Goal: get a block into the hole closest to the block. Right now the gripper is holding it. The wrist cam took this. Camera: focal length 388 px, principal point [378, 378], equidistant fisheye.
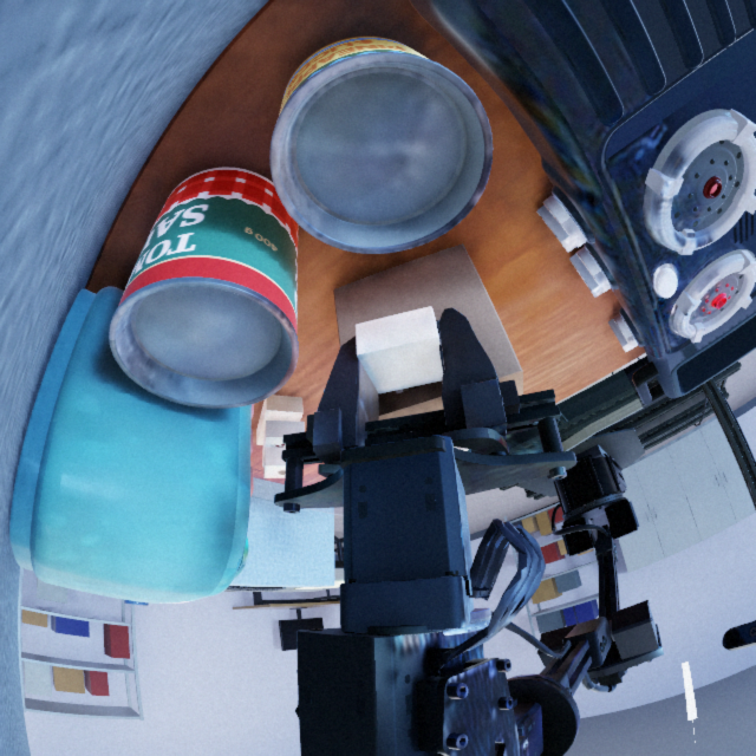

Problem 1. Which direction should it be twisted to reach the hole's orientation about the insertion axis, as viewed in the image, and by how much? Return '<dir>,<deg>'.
counterclockwise,5
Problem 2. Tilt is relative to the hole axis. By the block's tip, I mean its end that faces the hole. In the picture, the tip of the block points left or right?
left
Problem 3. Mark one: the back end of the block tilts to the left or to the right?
right
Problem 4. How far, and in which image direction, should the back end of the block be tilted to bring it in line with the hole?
3° to the left
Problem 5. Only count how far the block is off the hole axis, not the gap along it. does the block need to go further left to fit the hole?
no
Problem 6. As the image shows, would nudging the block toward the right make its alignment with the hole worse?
No
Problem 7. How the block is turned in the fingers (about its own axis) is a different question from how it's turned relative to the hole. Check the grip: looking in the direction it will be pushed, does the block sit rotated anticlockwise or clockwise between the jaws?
It sits rotated anticlockwise between the jaws.
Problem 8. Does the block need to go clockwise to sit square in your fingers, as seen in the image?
Yes
